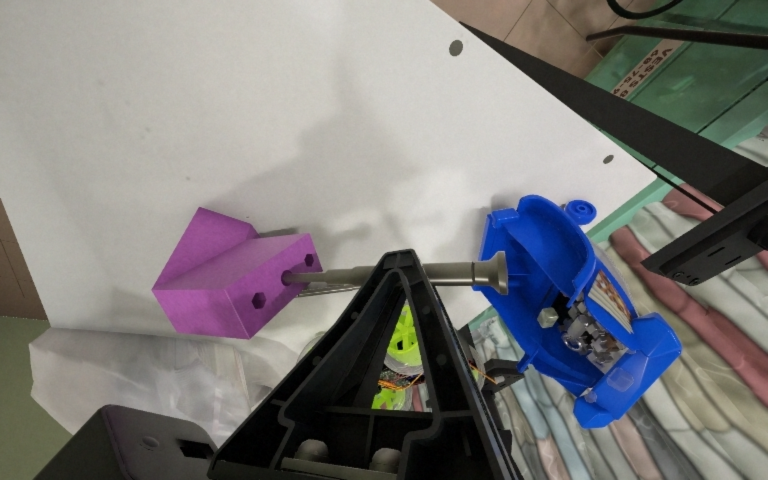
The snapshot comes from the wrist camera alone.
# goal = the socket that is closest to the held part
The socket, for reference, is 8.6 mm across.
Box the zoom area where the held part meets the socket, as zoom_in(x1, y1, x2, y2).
zoom_in(240, 220, 340, 320)
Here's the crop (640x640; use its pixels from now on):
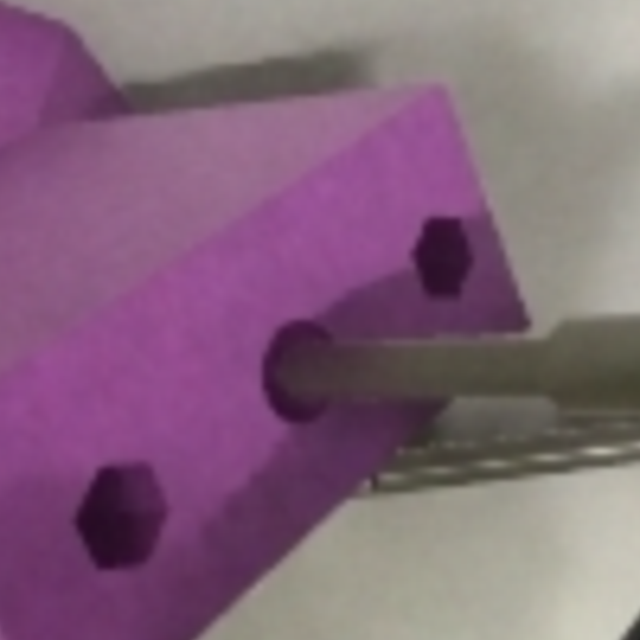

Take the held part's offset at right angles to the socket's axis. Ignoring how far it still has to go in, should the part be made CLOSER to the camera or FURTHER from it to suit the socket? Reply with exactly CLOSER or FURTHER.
FURTHER

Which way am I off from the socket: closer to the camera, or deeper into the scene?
Closer to the camera.

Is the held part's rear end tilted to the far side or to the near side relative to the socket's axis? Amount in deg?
near side, 1°

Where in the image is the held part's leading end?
(273, 372)

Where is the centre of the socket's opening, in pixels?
(301, 371)

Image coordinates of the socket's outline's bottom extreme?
(300, 425)

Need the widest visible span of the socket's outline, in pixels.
106 px

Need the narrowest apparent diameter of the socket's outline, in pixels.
77 px

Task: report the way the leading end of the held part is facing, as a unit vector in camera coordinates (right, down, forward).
[-0.90, 0.08, 0.43]

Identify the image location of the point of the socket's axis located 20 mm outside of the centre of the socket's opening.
(497, 365)

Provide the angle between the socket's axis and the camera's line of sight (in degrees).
46°

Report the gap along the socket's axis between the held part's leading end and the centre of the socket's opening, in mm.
1.8 mm

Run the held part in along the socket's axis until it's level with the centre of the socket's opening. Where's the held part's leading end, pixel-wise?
(256, 372)
